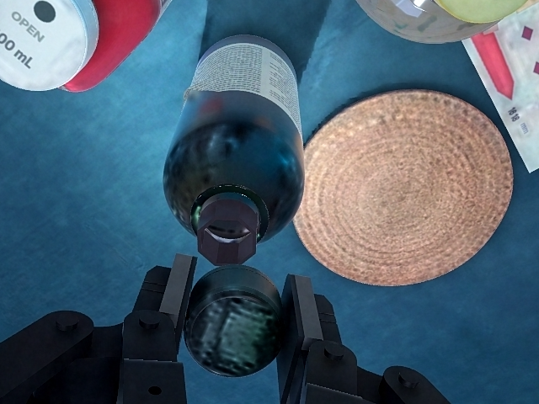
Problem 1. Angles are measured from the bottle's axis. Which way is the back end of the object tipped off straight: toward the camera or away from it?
The back end is tipped toward the camera.

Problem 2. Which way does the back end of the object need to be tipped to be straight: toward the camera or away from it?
The back end needs to be tipped away from the camera.

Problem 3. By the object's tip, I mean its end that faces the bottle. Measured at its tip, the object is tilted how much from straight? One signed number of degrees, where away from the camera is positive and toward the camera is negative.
+13°

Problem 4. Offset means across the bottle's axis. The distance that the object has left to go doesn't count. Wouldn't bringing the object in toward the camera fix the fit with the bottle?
No

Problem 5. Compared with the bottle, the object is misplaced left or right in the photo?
Right

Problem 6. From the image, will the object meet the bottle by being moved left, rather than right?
Yes

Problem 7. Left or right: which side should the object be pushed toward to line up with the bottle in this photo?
left
